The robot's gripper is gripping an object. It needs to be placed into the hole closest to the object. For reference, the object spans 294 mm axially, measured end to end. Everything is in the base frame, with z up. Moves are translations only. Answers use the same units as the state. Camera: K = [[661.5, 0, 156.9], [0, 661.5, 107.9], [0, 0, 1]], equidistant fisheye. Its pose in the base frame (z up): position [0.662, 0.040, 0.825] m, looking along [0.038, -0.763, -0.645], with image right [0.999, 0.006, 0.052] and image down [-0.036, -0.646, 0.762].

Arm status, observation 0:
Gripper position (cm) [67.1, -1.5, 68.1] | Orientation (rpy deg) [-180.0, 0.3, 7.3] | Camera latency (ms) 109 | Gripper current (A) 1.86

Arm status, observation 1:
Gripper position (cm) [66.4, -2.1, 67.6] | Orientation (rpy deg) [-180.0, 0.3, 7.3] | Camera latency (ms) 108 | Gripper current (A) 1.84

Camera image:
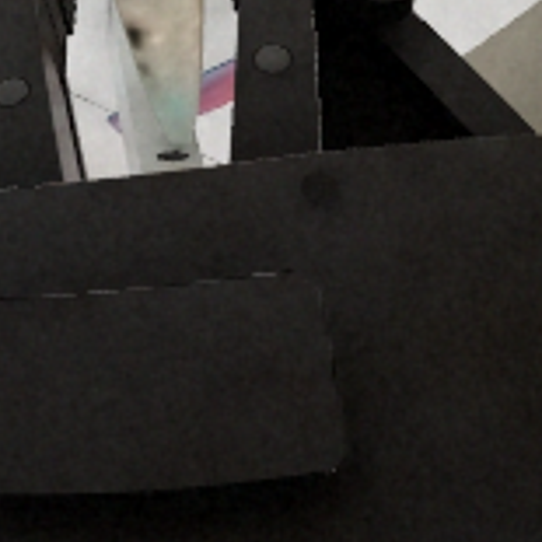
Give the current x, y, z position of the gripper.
[66.4, -2.1, 67.6]
